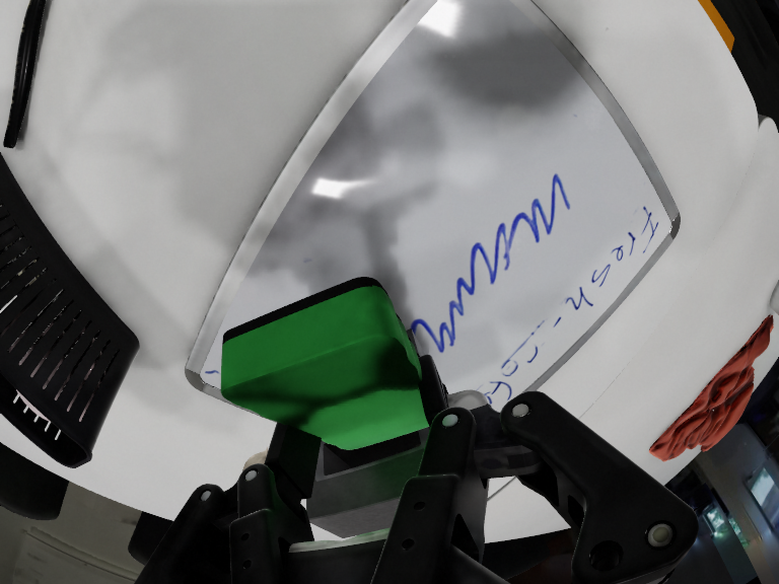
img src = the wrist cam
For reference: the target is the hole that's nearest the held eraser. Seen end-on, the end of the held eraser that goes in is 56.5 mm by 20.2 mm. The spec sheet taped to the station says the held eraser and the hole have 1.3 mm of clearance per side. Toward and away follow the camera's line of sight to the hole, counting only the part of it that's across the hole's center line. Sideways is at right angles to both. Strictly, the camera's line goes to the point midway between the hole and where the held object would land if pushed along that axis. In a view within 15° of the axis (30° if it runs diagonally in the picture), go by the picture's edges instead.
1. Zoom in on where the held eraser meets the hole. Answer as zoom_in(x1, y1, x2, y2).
zoom_in(190, 210, 550, 570)
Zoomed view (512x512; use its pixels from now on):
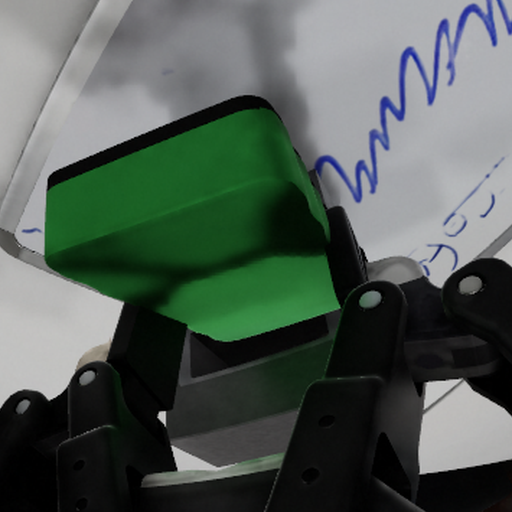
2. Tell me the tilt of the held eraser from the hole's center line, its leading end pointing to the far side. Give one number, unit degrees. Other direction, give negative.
20
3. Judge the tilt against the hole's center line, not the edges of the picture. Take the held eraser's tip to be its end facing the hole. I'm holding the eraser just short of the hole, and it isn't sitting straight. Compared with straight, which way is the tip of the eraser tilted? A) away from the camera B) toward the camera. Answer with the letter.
A
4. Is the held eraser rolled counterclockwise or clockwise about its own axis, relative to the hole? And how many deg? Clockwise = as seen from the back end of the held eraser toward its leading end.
1° clockwise
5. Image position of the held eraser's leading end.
(288, 299)
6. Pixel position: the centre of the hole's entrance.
(254, 335)
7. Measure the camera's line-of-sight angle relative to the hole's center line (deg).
40
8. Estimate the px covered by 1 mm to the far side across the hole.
2.0
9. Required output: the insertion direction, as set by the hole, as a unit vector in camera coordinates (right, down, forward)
[0.41, 0.75, 0.52]
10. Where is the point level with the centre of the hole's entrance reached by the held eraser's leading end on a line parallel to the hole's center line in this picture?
(298, 311)
